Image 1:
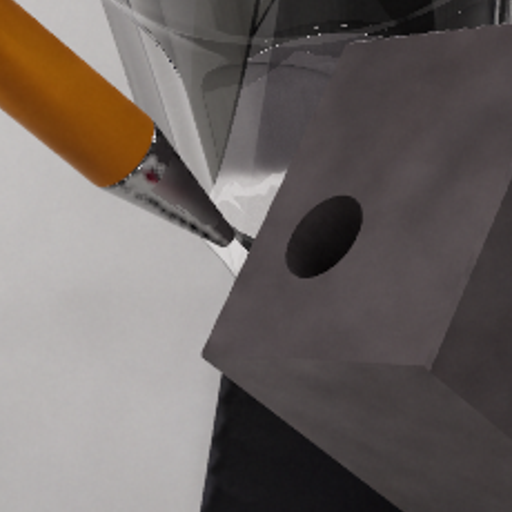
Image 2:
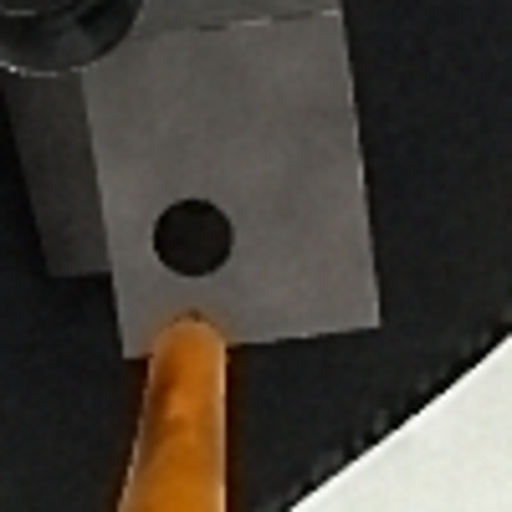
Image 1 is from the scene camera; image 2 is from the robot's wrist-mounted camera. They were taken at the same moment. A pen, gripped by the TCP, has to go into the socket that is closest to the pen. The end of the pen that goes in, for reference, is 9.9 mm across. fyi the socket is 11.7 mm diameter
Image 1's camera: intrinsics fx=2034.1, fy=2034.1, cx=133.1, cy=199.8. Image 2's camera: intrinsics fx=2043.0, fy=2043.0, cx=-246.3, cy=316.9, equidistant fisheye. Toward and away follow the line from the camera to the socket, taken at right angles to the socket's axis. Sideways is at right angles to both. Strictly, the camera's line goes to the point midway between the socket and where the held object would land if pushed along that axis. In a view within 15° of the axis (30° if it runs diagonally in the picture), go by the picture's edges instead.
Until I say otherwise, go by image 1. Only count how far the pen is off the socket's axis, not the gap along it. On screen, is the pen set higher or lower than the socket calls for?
lower

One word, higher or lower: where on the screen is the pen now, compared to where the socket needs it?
lower

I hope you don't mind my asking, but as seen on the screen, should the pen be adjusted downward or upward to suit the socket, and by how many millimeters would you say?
Upward, 7.5 mm
